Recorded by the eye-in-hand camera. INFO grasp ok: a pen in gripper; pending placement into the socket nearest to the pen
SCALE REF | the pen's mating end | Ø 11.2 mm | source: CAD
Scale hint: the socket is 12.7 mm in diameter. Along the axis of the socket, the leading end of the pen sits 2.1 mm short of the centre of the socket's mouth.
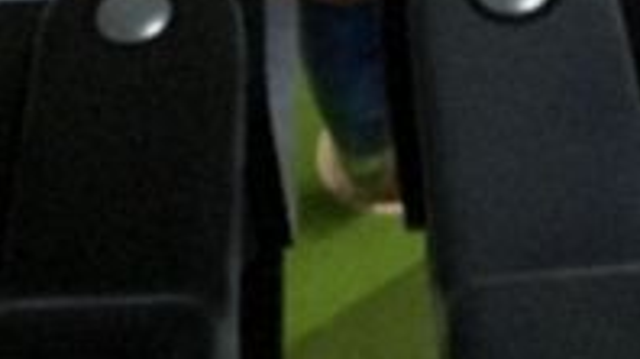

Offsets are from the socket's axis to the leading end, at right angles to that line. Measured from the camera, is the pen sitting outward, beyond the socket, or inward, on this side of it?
Inward

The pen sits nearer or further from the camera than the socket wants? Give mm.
Nearer, 6 mm.

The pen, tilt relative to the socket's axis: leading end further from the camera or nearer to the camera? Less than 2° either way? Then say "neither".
neither

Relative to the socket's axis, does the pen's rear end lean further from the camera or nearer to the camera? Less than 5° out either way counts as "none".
none

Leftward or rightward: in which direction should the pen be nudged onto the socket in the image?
Rightward

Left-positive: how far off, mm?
2 mm
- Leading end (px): (371, 193)
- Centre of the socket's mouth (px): (384, 153)
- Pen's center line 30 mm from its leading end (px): (356, 45)
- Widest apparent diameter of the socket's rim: 113 px
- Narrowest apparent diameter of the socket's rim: 99 px
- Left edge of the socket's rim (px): (328, 159)
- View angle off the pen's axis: 28°
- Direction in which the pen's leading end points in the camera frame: [0.09, 0.60, 0.79]
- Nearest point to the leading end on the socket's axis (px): (383, 143)
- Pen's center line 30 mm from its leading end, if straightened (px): (354, 41)
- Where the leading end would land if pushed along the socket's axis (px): (372, 202)
